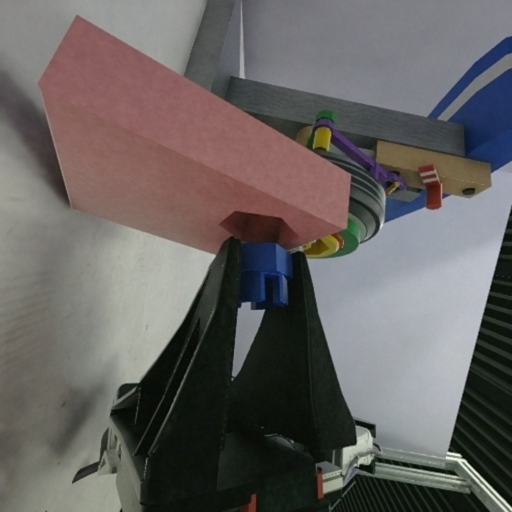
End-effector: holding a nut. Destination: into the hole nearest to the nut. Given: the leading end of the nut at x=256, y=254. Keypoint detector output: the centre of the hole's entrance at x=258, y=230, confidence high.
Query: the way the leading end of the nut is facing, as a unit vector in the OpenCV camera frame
[-0.01, -0.94, 0.33]

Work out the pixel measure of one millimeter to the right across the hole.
2.3

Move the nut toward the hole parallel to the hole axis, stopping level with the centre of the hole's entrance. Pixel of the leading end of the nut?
x=258, y=242

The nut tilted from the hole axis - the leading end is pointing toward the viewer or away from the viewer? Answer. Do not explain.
Away

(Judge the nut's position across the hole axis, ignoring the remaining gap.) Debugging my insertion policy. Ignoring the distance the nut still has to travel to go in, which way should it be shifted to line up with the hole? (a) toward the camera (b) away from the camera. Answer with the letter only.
a

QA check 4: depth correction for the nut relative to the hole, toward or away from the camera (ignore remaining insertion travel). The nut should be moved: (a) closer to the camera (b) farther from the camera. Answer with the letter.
a

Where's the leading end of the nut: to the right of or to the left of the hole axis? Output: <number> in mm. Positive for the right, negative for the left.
+1.0

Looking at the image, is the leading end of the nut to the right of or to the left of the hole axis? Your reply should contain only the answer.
Right

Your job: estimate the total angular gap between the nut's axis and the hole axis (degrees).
10.7°
